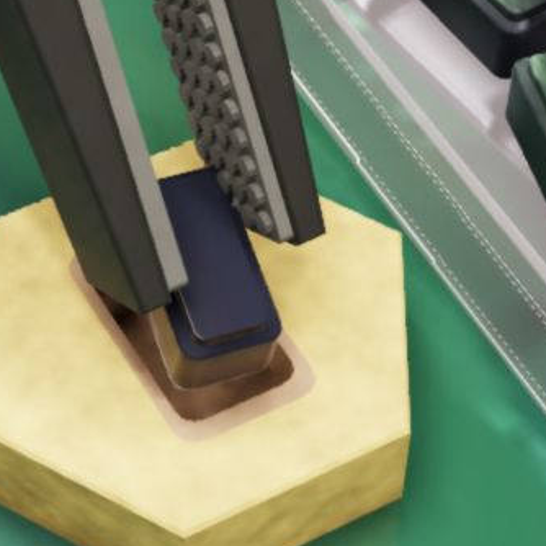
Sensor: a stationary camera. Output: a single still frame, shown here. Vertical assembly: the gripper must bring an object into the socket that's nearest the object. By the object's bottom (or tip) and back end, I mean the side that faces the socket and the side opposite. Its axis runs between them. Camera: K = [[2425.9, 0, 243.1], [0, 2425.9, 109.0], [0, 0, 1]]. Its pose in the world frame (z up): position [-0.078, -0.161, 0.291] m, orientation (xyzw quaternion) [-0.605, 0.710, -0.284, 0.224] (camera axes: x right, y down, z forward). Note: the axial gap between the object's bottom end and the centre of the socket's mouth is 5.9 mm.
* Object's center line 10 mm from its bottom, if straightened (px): (194, 250)
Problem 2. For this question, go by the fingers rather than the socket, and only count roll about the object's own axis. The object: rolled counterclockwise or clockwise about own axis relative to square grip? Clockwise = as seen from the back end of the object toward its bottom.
Clockwise
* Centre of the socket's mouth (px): (190, 322)
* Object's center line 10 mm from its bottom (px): (202, 264)
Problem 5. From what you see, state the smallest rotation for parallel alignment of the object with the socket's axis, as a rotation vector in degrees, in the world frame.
[-5, 14, 0]
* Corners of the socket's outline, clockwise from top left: (82, 270), (194, 223), (302, 375), (185, 427)
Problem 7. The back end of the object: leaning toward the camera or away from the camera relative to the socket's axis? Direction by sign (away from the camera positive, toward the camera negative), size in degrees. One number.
-13
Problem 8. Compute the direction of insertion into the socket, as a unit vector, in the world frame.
[0.00, 0.00, -1.00]
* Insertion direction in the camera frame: [-0.03, 0.67, 0.74]
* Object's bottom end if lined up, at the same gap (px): (190, 295)
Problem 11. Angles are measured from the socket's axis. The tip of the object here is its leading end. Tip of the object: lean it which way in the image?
Right
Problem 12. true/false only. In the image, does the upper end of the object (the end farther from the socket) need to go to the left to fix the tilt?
true
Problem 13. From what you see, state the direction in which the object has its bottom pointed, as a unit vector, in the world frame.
[0.24, 0.08, -0.97]
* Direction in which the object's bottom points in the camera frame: [-0.14, 0.49, 0.86]
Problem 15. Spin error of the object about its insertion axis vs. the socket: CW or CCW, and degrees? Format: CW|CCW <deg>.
CW 9
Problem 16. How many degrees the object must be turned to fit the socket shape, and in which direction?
9° counterclockwise
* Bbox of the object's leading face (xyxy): [113, 199, 274, 396]
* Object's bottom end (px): (193, 295)
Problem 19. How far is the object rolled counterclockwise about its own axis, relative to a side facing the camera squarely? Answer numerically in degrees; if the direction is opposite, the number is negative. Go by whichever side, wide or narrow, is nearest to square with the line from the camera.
34
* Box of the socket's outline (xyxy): [82, 223, 302, 427]
